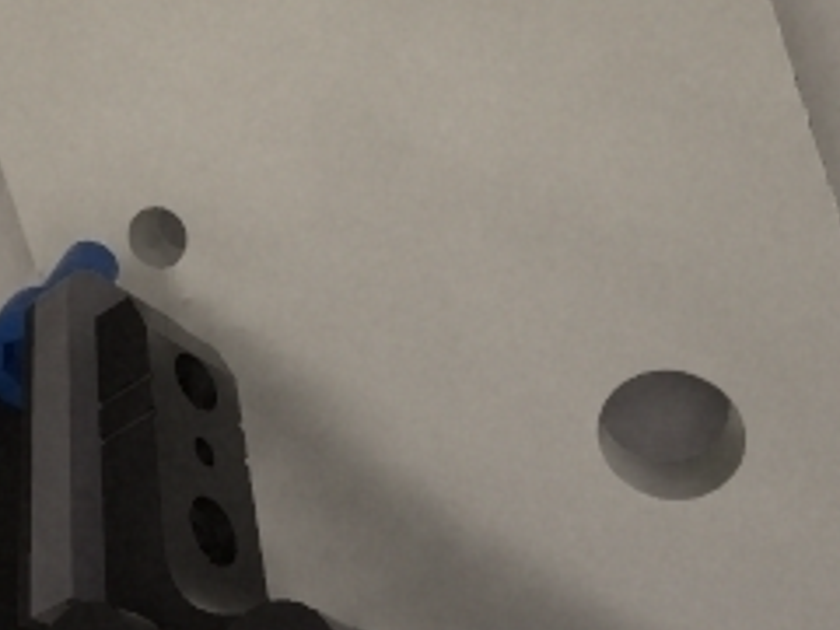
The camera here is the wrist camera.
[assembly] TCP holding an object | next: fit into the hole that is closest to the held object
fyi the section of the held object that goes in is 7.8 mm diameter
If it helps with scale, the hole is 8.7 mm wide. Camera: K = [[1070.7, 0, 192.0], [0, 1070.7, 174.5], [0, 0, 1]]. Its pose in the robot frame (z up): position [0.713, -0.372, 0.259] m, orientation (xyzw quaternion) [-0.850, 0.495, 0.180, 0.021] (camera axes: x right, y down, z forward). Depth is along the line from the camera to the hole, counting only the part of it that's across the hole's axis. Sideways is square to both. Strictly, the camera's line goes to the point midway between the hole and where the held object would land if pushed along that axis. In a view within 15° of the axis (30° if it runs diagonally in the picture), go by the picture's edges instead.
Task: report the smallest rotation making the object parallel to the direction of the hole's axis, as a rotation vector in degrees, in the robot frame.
[-13, 5, 0]
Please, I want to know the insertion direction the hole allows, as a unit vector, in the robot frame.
[0.00, 0.00, -1.00]
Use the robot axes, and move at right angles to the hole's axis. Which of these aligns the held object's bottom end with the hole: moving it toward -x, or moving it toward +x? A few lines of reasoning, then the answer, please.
Move toward the bottom of the picture ≈ 1.0 mm, along [-0.52, -0.85, 0.00]
Move further from the camera ≈ -4.8 mm, along [-0.85, 0.52, 0.00]
x: 1.0 × -0.52 + -4.8 × -0.85 = 3.6 mm
So: +x
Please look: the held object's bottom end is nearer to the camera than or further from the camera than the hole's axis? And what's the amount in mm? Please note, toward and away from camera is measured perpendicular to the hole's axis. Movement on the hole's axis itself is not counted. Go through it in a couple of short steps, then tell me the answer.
Leading end at (91, 265), hole at (156, 238)
Gap along the axis ≈ 12.3 mm
Pushed straight in, it lands at (126, 247)
Its miss has a component of 30.5 px further from the camera
Scale that way ≈ 6.3 px/mm
Offset = 30.5 / 6.3 = 4.8 mm
So: 4.8 mm further
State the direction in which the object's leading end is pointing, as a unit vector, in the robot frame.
[0.09, 0.22, -0.97]
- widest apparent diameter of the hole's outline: 62 px
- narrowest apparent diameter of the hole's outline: 56 px
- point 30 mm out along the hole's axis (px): (65, 288)
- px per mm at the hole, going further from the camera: 6.4
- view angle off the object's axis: 29 degrees
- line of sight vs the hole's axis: 24 degrees
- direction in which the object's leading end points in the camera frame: [0.17, -0.33, 0.93]
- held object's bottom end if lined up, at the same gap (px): (123, 256)
